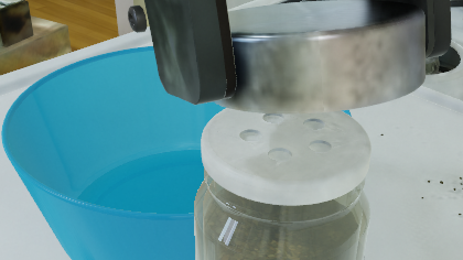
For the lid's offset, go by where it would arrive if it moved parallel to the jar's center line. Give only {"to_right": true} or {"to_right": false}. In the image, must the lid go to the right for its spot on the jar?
{"to_right": false}
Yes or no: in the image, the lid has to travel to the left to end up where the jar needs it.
Yes
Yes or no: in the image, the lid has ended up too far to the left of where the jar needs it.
No
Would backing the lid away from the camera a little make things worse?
No
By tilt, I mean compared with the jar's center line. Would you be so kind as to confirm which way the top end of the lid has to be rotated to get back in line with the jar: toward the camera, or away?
Toward
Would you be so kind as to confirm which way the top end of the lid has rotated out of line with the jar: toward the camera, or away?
Away
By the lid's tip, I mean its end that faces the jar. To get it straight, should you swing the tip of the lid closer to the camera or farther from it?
farther
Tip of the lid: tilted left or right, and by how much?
Right by 9°
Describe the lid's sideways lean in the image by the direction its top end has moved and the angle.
Left, 9°
